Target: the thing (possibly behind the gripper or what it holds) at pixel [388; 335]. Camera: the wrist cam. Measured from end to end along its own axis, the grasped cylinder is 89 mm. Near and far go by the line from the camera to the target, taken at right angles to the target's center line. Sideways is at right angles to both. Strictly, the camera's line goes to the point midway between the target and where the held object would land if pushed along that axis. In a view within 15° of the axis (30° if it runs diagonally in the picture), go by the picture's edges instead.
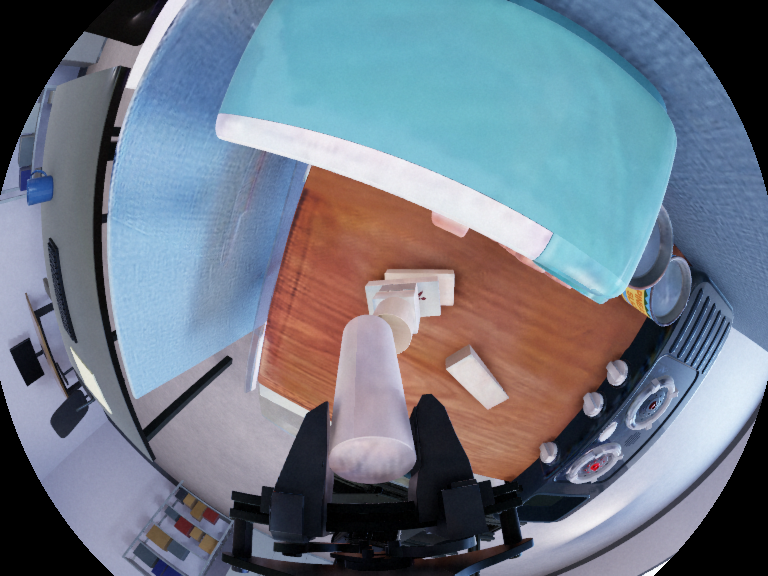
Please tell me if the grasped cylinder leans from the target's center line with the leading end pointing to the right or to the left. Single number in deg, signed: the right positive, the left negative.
-14

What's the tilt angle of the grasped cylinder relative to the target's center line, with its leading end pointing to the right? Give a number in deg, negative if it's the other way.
-14

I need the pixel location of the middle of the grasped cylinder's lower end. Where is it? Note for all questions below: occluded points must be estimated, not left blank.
x=367, y=336

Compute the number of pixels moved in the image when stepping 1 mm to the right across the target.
1.6

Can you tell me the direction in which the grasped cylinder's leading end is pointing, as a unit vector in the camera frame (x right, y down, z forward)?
[-0.07, -0.33, 0.94]

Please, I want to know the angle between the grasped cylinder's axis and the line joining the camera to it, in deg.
30°

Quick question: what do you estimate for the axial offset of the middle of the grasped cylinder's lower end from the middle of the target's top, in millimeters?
9.0 mm

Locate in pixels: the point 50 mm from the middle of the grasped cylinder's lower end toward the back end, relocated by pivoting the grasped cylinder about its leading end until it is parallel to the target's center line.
x=341, y=389

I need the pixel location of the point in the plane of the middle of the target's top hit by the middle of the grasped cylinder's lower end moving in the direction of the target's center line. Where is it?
x=371, y=329
